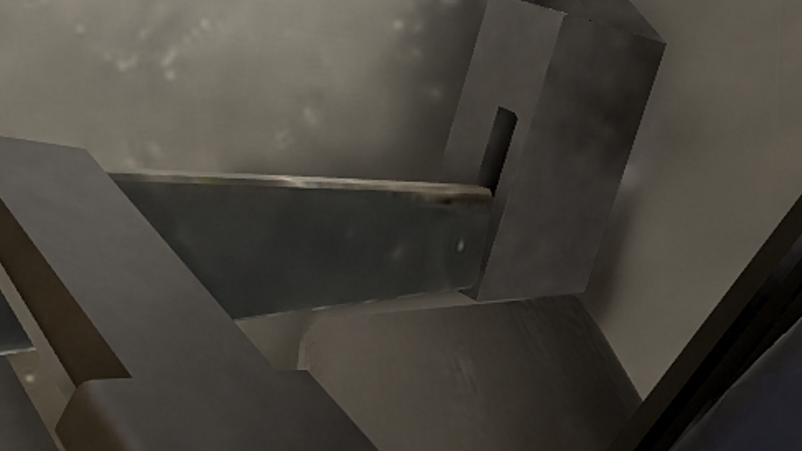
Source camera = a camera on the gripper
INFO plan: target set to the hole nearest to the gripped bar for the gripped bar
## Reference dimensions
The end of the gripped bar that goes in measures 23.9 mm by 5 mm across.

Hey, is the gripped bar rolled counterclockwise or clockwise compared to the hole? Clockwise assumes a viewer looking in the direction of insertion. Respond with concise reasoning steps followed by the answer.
Across its leading end, its midline runs from (471, 283) to (488, 187)
Matched to the hole, that would run from (466, 281) to (493, 189)
So it's rolled about 7° counterclockwise
Answer: Counterclockwise

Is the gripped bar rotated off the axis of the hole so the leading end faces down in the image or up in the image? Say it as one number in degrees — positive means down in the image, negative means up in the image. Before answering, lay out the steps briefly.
Leading end at (479, 235)
50 mm back along its center line: (326, 245)
If it were straight, that would be at (320, 237)
The difference has a component of 7.2 px down in the image
At about 5.27 px/mm, that's 7.2 / 5.27 = 1.4 mm
Its tail end leans asin(1.4 / 50) = 2° that way, so its leading end points up in the image
Answer: -2

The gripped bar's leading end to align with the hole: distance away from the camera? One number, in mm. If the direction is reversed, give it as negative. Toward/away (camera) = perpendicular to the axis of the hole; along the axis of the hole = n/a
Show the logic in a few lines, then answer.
Leading end at (479, 235), hole at (493, 162)
Gap along the axis ≈ 2.0 mm
Pushed straight in, it lands at (485, 235)
Its miss has a component of 5.1 px farther from the camera
Scale that way ≈ 3.5 px/mm
Offset = 5.1 / 3.5 = 1.5 mm
Answer: -1.5

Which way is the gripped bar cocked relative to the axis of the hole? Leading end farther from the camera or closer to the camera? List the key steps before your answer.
If it were straight, the gripped bar would be seen about 37° from end-on
It's seen about 36° from end-on
Its tail end leans 37 - 36 = 1° closer to the camera, so its leading end points farther from the camera
Answer: Farther
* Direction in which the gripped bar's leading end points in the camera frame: [0.61, -0.03, 0.80]
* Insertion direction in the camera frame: [0.63, 0.00, 0.77]
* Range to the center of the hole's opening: 23.7 cm
